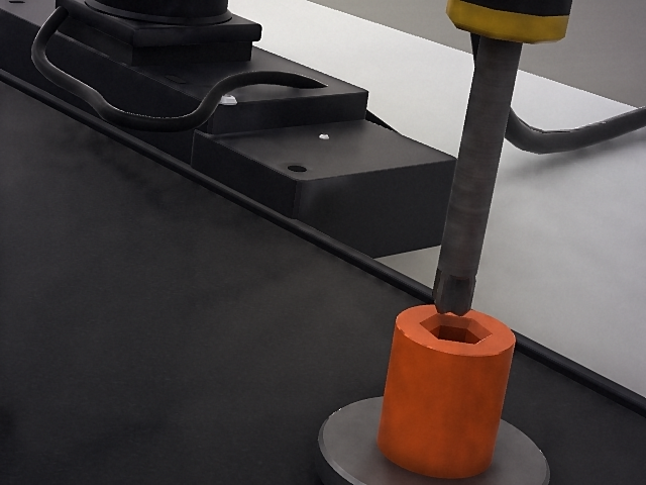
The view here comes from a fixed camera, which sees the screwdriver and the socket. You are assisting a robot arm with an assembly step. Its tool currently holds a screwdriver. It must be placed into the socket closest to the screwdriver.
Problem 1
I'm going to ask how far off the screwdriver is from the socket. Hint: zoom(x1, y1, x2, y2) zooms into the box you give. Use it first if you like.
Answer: zoom(360, 200, 570, 410)
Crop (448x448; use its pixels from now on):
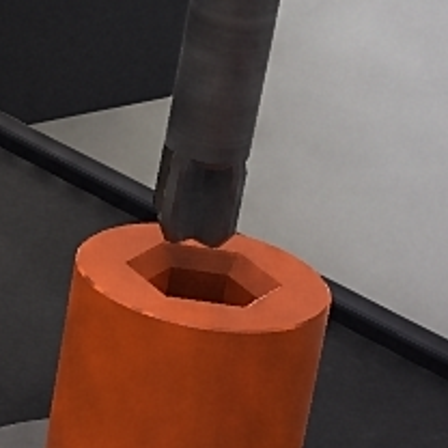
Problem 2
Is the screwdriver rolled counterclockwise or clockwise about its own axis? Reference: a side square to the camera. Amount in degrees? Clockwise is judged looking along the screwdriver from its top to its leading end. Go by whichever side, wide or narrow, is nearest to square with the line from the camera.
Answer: counterclockwise, 11°
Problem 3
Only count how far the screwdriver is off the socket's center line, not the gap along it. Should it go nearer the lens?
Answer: No
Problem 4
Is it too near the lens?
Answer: Yes
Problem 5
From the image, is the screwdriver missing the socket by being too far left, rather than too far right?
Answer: Yes
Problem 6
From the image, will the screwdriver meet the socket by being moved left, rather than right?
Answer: No
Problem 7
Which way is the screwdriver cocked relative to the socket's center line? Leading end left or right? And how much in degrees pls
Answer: left, 1°
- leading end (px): (190, 235)
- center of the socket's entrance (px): (203, 274)
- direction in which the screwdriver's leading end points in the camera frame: [-0.15, 0.93, 0.33]
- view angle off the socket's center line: 67°
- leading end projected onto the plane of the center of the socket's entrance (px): (180, 291)
